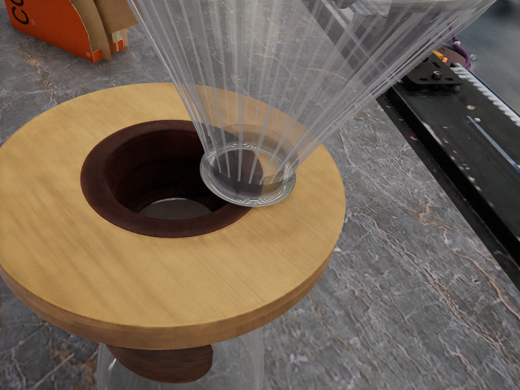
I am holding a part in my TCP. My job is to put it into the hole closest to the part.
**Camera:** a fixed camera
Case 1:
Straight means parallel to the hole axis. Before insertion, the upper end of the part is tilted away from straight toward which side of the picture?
Right
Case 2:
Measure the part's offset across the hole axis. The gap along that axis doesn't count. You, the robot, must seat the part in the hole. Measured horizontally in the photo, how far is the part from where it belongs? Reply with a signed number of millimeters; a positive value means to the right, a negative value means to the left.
+25.2 mm
